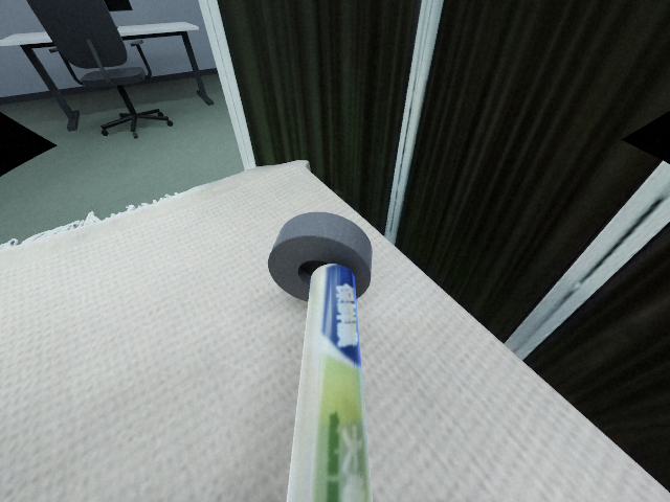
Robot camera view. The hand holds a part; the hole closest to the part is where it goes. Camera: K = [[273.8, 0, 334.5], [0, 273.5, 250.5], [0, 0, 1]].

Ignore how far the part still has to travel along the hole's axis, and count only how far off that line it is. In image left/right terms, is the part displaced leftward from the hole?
No

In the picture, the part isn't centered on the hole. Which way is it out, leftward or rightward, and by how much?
Rightward, 13.2 mm

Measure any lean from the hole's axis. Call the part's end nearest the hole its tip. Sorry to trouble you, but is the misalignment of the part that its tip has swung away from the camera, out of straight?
Yes

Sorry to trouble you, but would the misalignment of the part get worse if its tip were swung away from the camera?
Yes

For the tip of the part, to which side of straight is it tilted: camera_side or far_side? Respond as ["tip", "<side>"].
["tip", "far_side"]

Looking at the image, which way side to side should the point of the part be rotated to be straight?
Right

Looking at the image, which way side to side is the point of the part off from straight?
Left

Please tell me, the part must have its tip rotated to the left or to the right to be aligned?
To the right.

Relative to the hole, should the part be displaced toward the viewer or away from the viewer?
Away from the viewer

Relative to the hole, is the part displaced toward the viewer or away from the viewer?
Toward the viewer

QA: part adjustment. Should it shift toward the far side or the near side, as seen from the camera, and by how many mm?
Far side, 9.2 mm
